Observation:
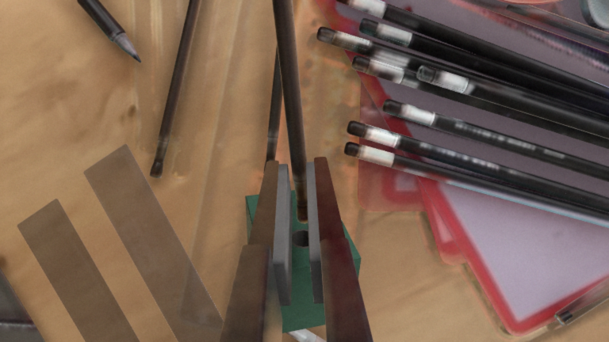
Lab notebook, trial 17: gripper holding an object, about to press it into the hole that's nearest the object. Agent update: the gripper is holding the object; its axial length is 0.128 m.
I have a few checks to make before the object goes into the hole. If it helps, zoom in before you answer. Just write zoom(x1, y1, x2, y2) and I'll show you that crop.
zoom(230, 150, 360, 280)
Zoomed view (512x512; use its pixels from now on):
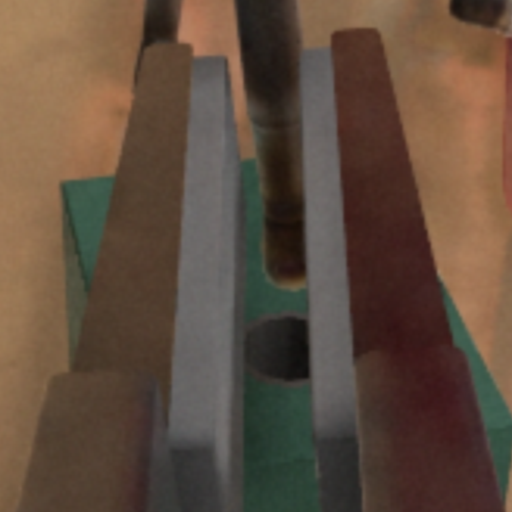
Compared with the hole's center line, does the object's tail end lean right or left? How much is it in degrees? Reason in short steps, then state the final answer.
Leading end at (294, 270)
20 mm back along its center line: (277, 101)
If it were straight, that would be at (302, 97)
The difference has a component of 24.6 px left
At about 11.1 px/mm, that's 24.6 / 11.1 = 2.2 mm
Its tail end leans asin(2.2 / 20) = 6° that way, so its leading end points right
Answer: 6° left
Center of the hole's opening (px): (290, 348)
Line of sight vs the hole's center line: 48°
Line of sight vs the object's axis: 50°
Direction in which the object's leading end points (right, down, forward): [0.08, 0.83, 0.55]
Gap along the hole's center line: 8.6 mm
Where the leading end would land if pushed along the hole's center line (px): (291, 337)
